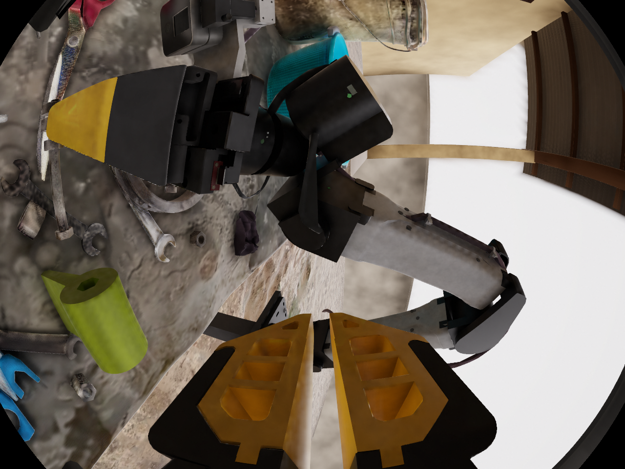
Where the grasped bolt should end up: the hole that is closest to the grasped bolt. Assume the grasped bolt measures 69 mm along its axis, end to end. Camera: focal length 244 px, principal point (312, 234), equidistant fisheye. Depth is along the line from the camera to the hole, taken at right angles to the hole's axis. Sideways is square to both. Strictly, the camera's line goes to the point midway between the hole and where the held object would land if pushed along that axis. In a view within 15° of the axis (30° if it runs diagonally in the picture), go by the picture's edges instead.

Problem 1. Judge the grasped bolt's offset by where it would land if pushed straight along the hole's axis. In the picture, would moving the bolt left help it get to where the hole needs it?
No

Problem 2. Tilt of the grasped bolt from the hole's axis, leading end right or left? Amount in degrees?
left, 4°
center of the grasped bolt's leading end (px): (65, 236)
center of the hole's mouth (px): (87, 284)
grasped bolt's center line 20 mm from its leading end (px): (58, 198)
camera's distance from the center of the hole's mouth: 15.6 cm
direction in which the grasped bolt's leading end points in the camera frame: [-0.10, 0.93, 0.36]
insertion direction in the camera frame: [0.02, 0.93, 0.36]

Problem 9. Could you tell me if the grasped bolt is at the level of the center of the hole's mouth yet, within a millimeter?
no
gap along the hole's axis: 29 mm
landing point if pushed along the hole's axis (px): (82, 285)
